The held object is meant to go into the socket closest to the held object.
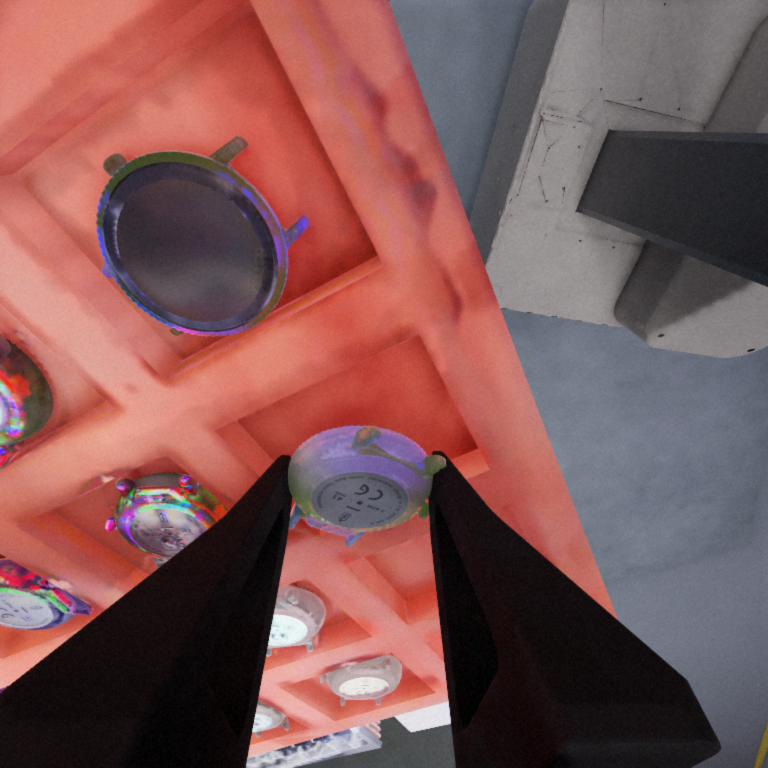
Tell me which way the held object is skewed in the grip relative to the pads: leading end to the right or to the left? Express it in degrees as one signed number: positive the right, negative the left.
0
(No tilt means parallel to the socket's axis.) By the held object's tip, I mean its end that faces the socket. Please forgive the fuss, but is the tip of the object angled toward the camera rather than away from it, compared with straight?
Yes
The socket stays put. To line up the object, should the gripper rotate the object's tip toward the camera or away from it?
Rotate the tip 7° away from the camera.
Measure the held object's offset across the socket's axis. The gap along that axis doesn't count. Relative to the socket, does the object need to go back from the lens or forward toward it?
Forward toward the lens, 0.9 mm.
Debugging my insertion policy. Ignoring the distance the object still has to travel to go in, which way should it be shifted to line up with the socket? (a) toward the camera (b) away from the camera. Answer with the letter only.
a
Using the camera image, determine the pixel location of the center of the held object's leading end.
[361, 470]
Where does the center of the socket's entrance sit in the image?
[360, 451]
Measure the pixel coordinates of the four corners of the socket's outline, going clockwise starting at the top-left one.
[213, 430], [417, 330], [490, 470], [319, 537]
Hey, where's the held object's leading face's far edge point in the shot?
[361, 510]
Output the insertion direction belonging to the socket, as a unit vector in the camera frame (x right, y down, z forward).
[-0.05, -0.54, 0.84]
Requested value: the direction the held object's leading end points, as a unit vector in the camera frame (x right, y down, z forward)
[-0.01, -0.64, 0.77]
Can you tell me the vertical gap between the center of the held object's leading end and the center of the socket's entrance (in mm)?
7.5 mm
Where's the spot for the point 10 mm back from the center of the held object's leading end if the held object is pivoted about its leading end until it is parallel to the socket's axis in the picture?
[361, 496]
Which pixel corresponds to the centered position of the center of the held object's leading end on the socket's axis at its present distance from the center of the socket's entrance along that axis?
[360, 468]
